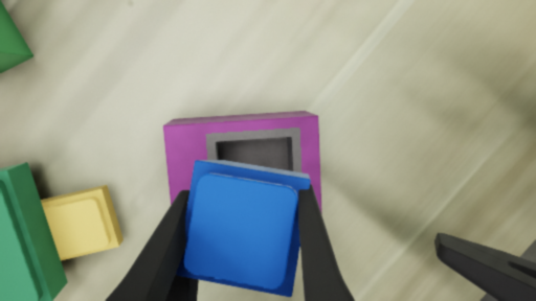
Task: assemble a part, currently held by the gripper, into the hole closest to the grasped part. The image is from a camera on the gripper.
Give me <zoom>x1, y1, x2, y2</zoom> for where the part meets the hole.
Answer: <zoom>130, 31, 400, 301</zoom>
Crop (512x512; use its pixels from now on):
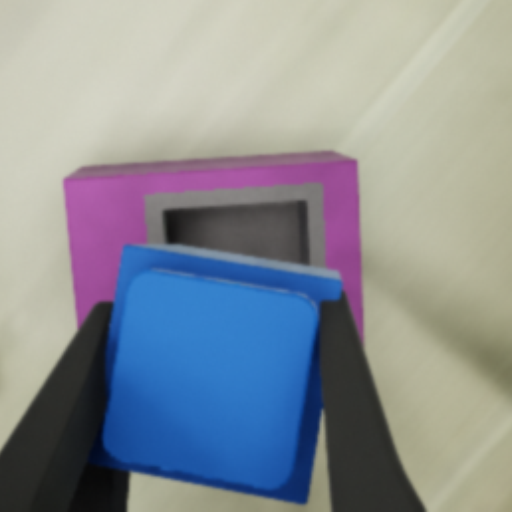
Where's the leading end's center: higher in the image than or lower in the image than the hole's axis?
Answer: Lower
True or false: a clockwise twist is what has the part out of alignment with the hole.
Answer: True
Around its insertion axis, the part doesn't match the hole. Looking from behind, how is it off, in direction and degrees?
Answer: Clockwise by 12°
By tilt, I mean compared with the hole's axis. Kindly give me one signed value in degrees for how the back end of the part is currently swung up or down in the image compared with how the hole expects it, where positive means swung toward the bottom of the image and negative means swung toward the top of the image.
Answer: -11°
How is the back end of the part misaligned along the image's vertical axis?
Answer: Tilted up
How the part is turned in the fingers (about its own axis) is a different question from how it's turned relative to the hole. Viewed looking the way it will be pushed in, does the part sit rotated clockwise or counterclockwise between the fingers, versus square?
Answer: clockwise
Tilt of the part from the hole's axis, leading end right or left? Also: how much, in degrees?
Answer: Right, 10°
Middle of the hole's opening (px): [239, 275]
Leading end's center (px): [243, 340]
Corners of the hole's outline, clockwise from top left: [161, 209], [307, 199], [313, 338], [172, 350]
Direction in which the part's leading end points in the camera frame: [0.09, 0.02, 1.00]
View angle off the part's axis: 9°
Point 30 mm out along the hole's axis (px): [248, 309]
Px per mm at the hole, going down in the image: 4.1
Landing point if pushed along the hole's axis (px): [232, 289]
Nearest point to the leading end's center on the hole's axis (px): [252, 323]
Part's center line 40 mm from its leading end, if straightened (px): [262, 427]
